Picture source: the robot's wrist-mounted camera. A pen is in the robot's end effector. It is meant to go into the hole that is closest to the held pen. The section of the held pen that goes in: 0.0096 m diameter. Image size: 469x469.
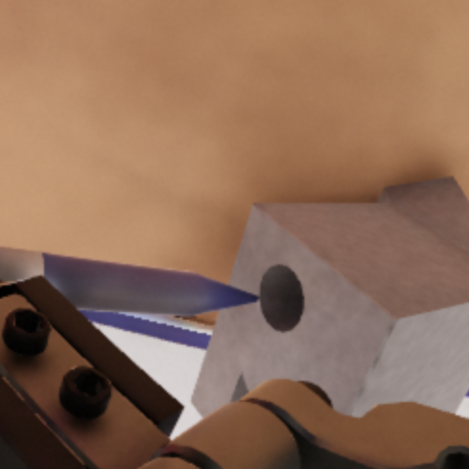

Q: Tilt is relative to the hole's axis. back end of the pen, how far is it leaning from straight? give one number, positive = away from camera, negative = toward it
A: +4°
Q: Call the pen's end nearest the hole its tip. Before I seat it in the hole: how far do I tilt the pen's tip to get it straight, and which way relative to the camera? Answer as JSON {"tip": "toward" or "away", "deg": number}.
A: {"tip": "away", "deg": 4}
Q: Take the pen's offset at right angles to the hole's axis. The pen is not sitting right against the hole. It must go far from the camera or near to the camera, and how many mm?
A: Near to the camera, by 7 mm.
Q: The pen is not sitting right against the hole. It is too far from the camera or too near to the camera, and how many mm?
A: Too far from the camera, by 7 mm.
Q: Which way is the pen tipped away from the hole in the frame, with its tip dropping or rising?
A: dropping
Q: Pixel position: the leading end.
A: (256, 298)
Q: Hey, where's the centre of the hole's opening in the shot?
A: (280, 298)
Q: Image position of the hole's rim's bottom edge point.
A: (284, 332)
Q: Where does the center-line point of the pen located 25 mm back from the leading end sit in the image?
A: (149, 290)
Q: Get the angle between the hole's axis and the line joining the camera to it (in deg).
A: 50°
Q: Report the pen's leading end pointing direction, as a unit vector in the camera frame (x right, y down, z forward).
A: [0.86, 0.16, 0.49]
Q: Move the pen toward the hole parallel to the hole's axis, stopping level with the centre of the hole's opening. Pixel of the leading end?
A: (260, 298)
